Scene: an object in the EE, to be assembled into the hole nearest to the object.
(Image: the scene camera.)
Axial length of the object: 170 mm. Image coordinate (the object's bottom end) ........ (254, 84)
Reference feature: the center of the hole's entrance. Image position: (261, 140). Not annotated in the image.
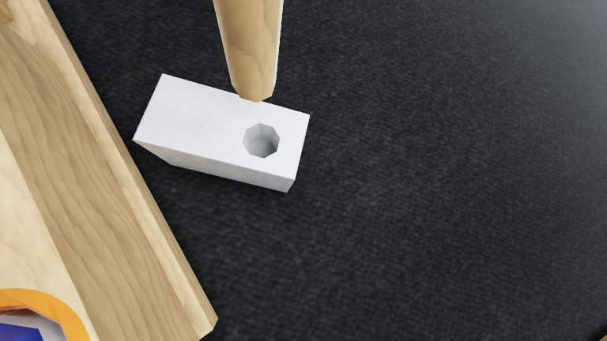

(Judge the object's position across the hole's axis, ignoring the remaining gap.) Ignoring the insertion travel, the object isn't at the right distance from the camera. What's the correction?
Bring it closer to the camera.
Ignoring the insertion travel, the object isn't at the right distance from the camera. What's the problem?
It's too far from the camera.
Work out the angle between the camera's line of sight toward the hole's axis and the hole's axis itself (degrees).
21
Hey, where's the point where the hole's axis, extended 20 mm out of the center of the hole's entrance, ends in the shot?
(260, 114)
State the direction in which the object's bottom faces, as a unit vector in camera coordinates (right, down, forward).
[-0.17, 0.21, 0.96]
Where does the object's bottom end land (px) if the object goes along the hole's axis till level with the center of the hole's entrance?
(257, 128)
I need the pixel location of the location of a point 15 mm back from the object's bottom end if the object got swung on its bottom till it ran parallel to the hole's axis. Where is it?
(250, 37)
